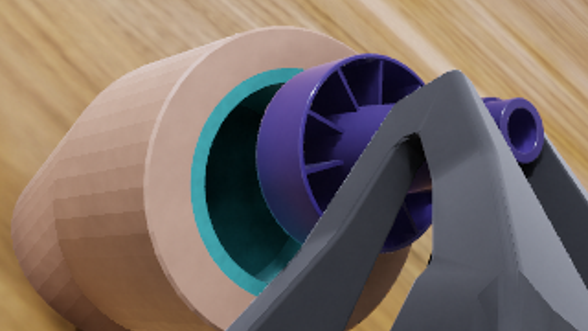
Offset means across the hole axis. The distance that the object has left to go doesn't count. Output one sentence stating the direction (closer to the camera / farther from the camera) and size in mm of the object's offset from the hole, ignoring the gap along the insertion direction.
The object is 4.5 mm farther from the camera.
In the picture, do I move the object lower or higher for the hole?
Move it lower in the picture.
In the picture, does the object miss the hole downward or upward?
It misses upward in the picture.
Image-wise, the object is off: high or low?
High
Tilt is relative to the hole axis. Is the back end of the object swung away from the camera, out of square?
Yes
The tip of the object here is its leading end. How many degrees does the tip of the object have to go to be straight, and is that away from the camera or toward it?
4°, away from the camera
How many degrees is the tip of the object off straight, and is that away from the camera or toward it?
4°, toward the camera
